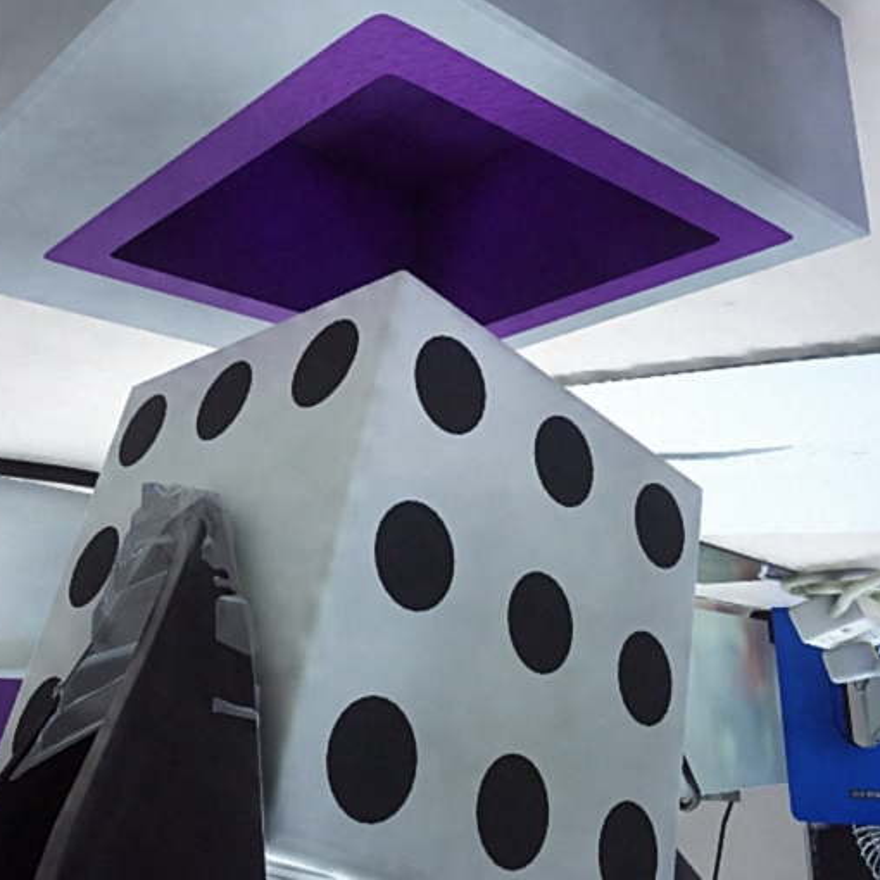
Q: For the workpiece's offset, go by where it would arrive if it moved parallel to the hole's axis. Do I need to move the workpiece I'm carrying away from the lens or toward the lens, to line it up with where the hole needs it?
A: I need to move it toward the lens.
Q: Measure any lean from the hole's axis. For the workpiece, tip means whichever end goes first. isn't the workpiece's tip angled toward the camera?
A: no
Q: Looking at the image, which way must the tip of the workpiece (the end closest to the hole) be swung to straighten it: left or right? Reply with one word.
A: left
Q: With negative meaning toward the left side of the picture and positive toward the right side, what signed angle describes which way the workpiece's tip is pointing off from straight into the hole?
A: +12°
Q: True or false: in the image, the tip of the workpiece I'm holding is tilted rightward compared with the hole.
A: True
